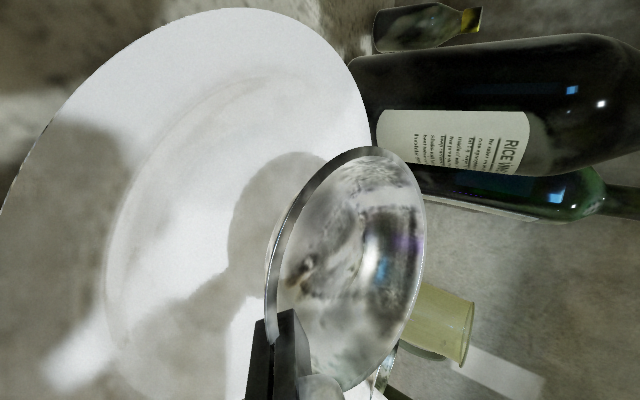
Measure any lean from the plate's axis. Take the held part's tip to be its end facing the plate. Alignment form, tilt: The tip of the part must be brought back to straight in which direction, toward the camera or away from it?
The tip must be brought back 17.6° toward the camera.
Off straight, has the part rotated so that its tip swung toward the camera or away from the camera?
Away from the camera
